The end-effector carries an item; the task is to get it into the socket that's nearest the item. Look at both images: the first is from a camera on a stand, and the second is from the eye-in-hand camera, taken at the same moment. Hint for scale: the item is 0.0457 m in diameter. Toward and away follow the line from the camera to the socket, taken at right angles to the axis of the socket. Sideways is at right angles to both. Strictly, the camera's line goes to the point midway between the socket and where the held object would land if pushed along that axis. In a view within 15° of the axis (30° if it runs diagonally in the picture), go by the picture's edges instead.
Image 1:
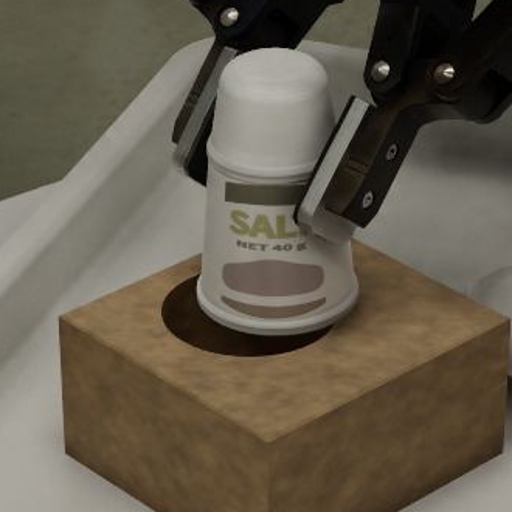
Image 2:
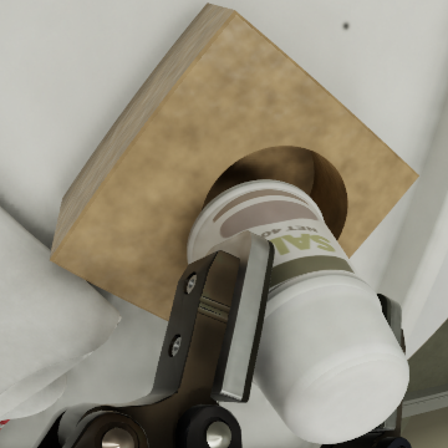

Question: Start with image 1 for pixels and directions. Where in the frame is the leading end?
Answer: x=277, y=293
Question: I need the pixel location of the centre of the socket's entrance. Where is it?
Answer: x=249, y=310
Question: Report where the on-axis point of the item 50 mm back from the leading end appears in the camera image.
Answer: x=274, y=136
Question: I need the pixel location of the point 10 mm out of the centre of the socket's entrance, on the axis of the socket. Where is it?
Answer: x=249, y=279
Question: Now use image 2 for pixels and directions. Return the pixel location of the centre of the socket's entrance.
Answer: x=276, y=219
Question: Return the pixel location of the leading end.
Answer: x=257, y=245
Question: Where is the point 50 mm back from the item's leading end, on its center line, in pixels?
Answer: x=317, y=345
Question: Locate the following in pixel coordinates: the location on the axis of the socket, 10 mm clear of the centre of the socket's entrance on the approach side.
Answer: x=286, y=234
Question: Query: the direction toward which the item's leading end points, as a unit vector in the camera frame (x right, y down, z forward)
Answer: [-0.32, -0.34, 0.88]
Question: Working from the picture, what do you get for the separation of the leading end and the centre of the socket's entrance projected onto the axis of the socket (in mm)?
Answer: 1.5 mm
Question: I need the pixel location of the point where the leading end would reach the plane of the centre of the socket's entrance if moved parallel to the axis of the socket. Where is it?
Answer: x=255, y=243
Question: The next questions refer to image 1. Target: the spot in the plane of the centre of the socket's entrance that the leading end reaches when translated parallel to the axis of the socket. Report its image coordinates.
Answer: x=277, y=298
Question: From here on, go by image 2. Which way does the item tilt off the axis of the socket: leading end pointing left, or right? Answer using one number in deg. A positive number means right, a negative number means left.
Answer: -1.5
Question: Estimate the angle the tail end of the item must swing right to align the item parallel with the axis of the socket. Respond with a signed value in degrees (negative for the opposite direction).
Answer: -1.5
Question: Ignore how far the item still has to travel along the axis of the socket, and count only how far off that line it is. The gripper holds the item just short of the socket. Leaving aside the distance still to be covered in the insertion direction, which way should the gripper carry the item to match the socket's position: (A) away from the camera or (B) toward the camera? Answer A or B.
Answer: B
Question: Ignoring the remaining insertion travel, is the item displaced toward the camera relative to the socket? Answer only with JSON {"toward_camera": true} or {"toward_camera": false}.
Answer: {"toward_camera": false}
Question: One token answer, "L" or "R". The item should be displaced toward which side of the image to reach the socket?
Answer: R
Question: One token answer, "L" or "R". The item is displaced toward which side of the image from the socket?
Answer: L
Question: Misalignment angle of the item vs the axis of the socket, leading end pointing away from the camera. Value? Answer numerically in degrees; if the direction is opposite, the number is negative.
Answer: 0.7
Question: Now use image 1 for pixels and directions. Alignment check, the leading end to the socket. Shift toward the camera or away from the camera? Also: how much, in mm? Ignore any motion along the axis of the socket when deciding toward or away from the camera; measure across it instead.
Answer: Toward, 6.7 mm
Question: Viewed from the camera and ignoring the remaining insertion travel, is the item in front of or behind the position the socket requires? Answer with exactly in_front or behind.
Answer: behind
